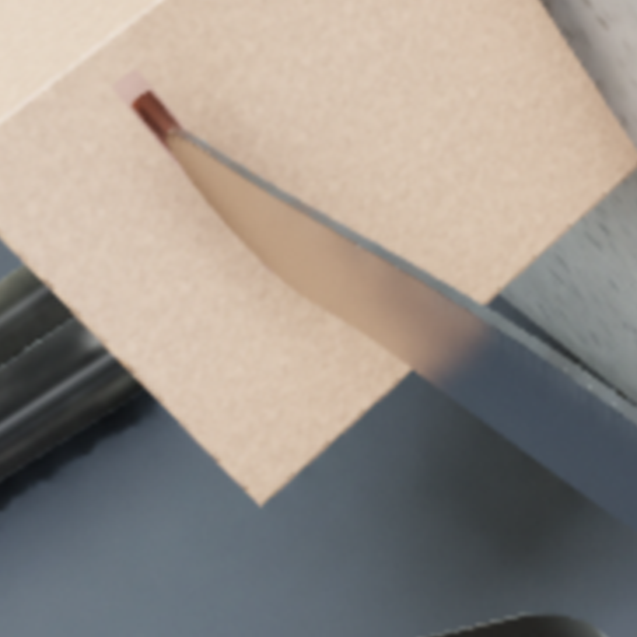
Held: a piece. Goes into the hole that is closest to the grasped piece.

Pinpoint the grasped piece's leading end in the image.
(200, 185)
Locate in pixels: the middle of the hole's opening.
(206, 175)
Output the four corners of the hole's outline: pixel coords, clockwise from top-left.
(128, 104), (149, 88), (278, 242), (259, 257)
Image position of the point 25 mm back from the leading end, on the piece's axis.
(265, 227)
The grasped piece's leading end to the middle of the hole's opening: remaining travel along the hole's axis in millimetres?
0 mm
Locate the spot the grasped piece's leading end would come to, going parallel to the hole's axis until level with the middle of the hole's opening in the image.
(199, 185)
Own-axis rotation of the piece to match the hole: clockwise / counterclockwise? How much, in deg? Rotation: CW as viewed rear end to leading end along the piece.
Counterclockwise, 3°
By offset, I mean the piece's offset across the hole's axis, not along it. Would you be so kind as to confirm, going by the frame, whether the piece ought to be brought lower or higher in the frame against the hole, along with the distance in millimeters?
Higher, 1 mm
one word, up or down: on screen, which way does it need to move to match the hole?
up
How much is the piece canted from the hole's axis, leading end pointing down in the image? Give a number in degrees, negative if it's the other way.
4
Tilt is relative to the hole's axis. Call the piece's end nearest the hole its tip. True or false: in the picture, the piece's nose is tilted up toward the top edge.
False
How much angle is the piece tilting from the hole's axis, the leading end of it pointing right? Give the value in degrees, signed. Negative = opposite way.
1
